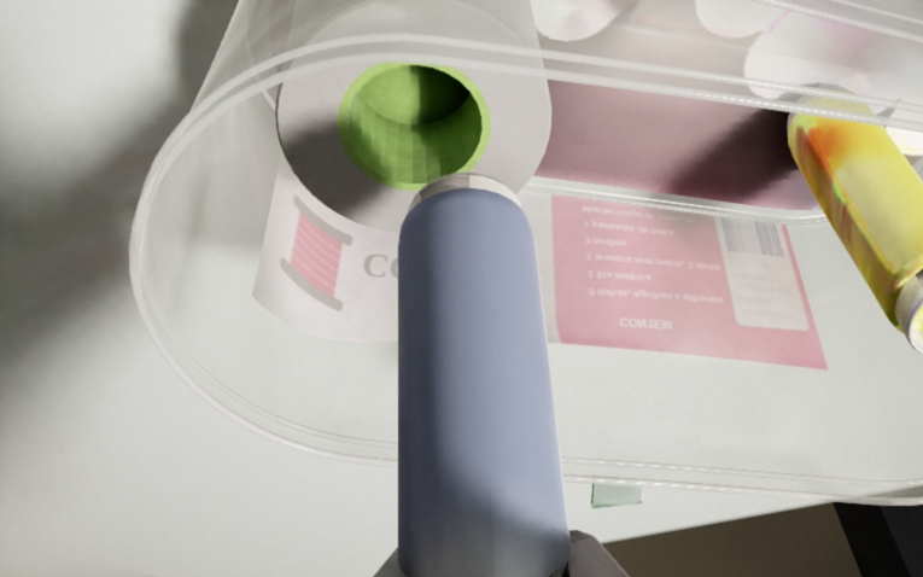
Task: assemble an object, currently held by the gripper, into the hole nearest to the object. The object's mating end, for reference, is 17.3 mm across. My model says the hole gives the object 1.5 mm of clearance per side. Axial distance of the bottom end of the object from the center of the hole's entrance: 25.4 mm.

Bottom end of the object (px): (464, 213)
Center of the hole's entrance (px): (414, 127)
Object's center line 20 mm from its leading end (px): (475, 337)
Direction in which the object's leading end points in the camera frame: [-0.06, -0.76, 0.65]
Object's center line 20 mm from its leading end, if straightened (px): (472, 321)
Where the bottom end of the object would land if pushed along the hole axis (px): (457, 109)

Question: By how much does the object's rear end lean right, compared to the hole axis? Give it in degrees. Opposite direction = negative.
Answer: 1.0

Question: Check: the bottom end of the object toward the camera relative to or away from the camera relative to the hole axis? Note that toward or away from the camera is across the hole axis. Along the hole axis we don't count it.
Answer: Toward

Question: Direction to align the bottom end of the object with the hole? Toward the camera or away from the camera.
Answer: Away

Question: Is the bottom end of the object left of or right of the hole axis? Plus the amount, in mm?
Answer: 6.4 mm right

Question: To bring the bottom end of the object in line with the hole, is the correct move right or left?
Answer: Left

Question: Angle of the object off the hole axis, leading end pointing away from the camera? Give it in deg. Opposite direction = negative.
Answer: -8.1

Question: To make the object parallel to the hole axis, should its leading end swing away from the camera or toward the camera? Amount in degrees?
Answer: 8.1 degrees away
